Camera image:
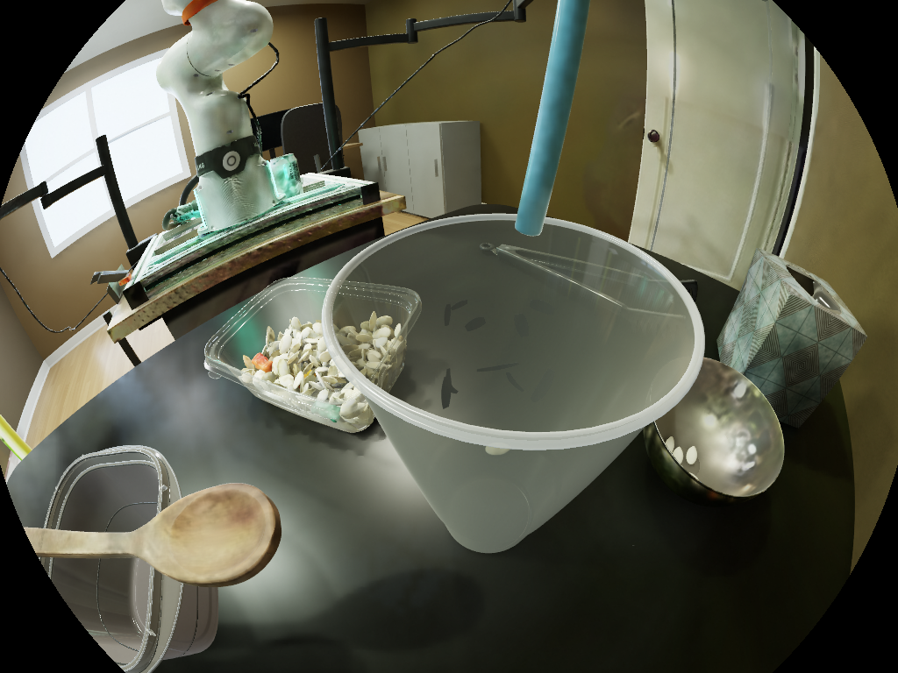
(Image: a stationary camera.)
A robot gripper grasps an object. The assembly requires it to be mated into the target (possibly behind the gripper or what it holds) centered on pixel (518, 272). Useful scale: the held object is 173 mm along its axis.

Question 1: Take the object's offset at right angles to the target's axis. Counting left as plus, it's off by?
-1.4 mm
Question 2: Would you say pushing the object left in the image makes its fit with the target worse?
No
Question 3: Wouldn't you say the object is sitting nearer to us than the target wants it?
No
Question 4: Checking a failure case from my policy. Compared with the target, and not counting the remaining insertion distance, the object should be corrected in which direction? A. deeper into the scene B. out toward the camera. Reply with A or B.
B
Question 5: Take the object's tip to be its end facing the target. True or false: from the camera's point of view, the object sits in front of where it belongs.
False
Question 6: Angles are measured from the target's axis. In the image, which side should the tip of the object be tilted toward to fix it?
Right
